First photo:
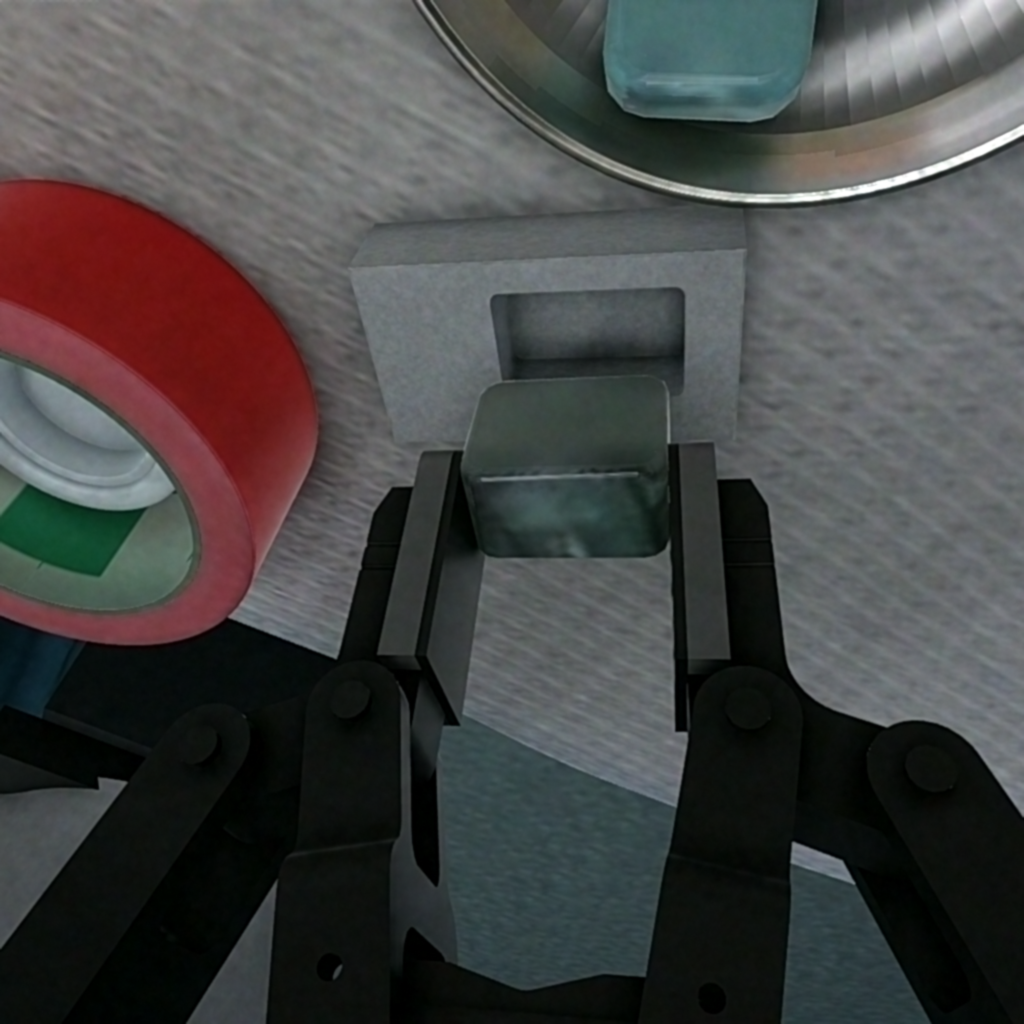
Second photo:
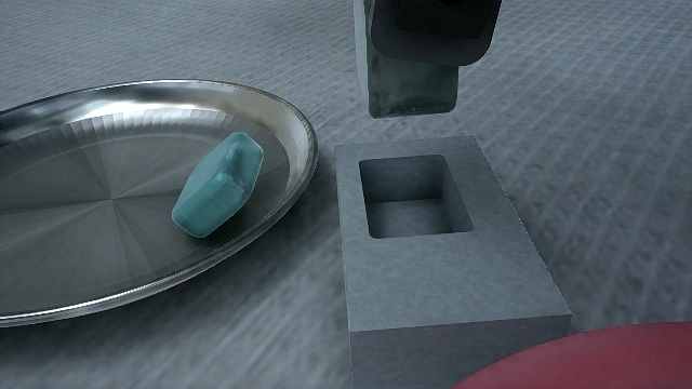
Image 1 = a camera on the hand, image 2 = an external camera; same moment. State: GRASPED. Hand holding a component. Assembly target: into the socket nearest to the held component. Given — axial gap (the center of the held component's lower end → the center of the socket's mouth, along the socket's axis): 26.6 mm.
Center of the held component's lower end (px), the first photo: (578, 419)
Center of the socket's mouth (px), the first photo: (588, 346)
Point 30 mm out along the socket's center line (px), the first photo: (573, 441)
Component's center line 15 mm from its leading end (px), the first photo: (570, 475)
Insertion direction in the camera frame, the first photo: [0.15, -0.68, 0.72]
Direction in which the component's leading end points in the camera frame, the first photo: [0.14, -0.67, 0.73]
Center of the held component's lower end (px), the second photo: (402, 94)
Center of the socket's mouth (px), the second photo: (410, 191)
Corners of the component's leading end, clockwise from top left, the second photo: (356, 75), (429, 69), (457, 116), (369, 123)
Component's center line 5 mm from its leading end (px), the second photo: (402, 73)
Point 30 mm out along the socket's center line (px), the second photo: (411, 80)
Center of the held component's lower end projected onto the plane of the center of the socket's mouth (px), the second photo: (402, 191)
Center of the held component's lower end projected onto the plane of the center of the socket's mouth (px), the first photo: (591, 337)
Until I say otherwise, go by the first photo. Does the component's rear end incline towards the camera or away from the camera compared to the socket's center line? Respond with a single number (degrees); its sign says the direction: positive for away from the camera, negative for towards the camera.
0
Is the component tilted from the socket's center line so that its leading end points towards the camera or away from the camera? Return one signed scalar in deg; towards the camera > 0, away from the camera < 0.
0
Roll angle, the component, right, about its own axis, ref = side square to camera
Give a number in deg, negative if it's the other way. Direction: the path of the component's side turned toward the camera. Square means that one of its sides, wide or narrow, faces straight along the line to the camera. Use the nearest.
-12
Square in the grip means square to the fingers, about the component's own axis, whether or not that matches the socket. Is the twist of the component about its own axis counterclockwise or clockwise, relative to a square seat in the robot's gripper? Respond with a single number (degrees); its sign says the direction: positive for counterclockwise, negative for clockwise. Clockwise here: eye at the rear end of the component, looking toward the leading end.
1
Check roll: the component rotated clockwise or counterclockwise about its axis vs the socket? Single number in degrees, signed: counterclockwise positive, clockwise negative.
1
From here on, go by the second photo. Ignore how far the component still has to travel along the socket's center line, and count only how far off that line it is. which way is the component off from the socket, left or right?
left
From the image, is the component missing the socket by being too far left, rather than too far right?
Yes
